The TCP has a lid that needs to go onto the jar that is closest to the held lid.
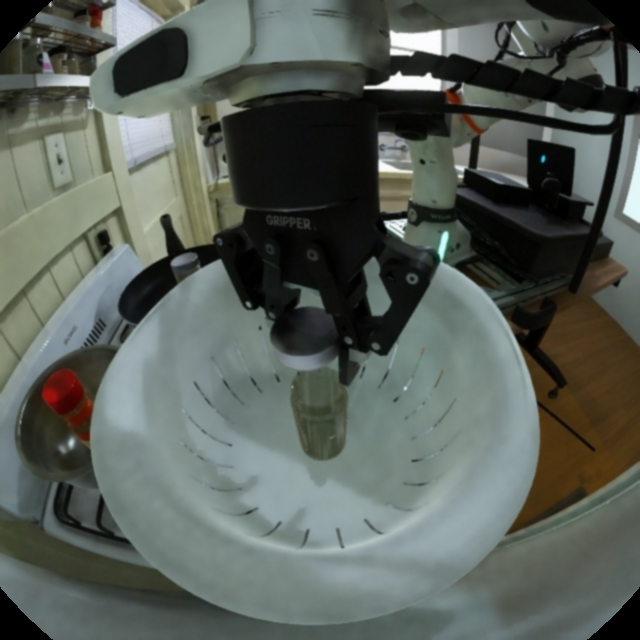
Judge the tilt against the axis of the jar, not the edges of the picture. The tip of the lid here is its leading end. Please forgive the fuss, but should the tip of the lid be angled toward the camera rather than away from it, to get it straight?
Yes
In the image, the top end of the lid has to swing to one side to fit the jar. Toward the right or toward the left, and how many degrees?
Toward the right, 3°
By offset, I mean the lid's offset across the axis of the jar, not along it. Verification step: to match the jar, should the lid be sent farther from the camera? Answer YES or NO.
NO
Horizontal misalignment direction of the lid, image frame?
left
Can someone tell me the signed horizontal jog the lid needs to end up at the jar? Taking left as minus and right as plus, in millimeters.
+4.0 mm
